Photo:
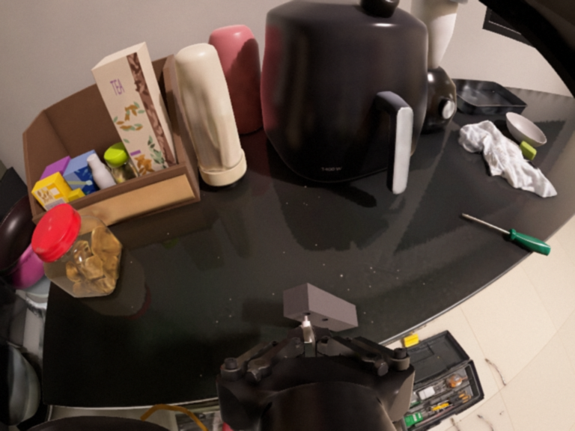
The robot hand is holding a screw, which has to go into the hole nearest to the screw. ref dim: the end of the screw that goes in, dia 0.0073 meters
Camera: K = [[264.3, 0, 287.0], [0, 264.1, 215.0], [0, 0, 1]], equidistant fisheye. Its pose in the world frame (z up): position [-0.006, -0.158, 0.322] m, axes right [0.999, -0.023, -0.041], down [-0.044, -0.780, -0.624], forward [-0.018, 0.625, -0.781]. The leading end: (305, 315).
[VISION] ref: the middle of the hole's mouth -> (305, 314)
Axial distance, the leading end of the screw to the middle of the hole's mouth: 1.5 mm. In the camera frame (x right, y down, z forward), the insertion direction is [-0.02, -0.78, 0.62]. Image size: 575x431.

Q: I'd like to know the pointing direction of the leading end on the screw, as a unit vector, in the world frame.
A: [0.00, 0.99, 0.15]
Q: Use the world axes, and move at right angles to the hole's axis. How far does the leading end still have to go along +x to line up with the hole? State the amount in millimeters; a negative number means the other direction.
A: 0.3
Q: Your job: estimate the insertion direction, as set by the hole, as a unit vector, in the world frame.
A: [0.00, 1.00, 0.00]
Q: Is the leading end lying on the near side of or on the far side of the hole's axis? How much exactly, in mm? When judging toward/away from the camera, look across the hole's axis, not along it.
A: Can't tell exactly from this view: probably between 4.0 mm to the near side and 9.0 mm to the far side. A closer look or another angle would help.
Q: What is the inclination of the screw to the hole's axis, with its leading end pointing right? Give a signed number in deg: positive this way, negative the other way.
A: 0.3
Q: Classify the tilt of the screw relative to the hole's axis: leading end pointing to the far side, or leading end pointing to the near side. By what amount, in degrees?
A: Hard to tell from this view: probably between 32.0° to the near side and 2.0° to the near side. I'd look again from closer, or from another side.
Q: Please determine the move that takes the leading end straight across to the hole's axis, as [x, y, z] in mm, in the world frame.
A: [0.3, 0.0, 0.2]
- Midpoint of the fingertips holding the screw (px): (305, 326)
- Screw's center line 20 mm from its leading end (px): (306, 338)
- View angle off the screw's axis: 81.9°
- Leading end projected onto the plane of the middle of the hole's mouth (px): (305, 314)
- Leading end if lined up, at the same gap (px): (305, 315)
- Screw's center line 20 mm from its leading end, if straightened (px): (306, 337)
